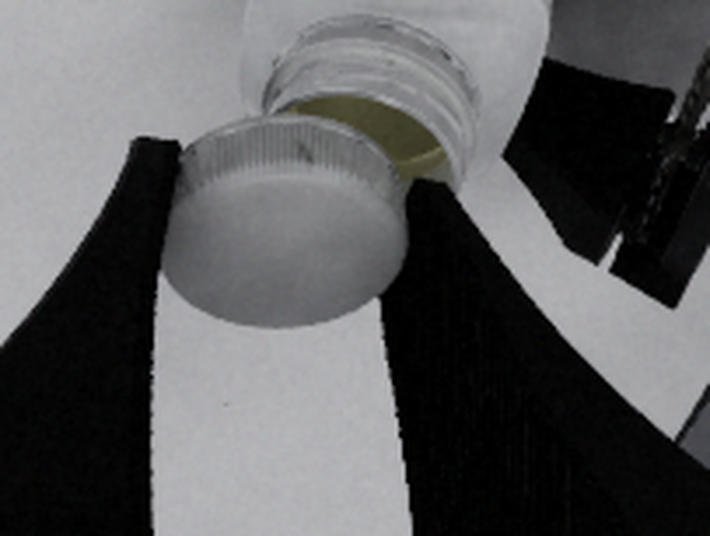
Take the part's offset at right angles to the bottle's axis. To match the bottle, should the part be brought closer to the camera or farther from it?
Closer
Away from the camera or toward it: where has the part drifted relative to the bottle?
Away from it
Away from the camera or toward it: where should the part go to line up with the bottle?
Toward it
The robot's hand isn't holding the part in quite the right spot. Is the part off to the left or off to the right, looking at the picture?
It's off to the left.
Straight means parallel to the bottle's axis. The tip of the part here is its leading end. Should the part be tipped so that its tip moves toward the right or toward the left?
Its tip should move toward the right.
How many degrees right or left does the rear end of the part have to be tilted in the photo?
15° left.
